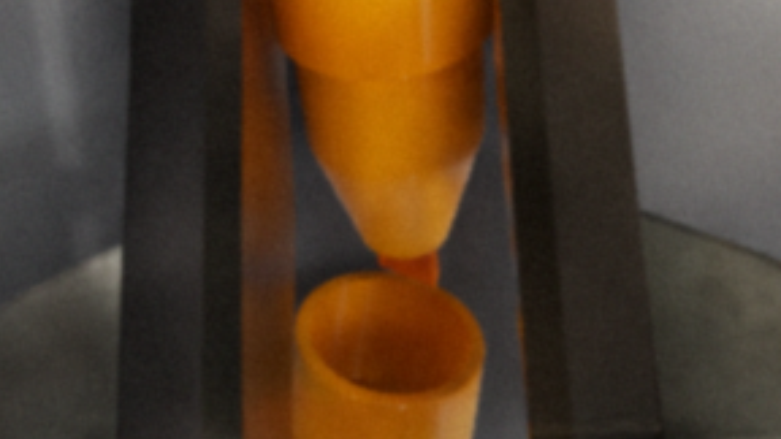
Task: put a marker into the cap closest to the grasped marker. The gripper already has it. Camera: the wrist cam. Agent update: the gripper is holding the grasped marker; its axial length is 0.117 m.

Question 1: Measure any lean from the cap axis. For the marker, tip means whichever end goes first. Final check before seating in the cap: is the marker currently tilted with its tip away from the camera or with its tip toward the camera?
It is tilted with its tip 2.9° away from the camera.
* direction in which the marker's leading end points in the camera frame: [0.11, 0.84, 0.54]
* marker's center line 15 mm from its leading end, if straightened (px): (443, 132)
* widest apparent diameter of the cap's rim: 165 px
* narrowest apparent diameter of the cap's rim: 113 px
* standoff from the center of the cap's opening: 6 mm
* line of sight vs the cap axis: 47.0°
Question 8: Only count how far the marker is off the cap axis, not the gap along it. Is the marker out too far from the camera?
Yes
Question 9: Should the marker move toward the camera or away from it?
toward
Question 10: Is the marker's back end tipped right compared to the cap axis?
no
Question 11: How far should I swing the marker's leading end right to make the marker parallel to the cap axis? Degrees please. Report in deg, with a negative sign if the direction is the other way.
-11.5
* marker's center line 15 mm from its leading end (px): (403, 134)
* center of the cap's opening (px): (389, 334)
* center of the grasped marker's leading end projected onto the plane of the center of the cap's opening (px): (407, 330)
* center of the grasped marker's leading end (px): (416, 278)
